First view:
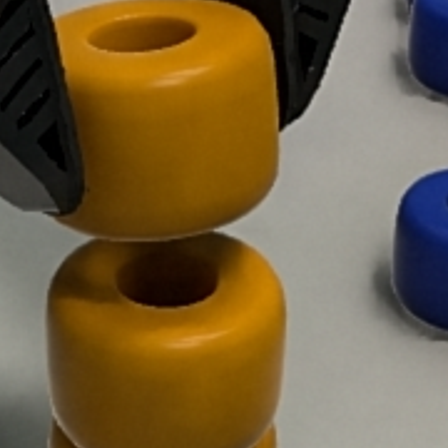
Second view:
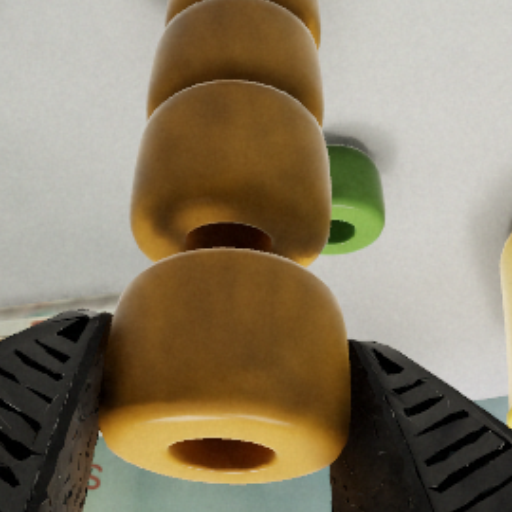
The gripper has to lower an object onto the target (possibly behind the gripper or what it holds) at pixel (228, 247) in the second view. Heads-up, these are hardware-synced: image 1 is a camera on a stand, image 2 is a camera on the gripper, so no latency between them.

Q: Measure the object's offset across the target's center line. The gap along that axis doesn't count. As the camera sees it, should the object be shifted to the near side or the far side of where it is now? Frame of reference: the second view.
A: the far side
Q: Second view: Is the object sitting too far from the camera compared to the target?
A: No
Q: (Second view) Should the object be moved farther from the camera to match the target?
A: Yes
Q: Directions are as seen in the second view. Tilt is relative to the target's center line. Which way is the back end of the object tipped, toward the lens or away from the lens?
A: Toward the lens
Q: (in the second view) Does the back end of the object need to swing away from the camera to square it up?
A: Yes
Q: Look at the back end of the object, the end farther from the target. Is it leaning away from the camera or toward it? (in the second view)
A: Toward it
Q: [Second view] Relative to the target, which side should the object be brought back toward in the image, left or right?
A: Left
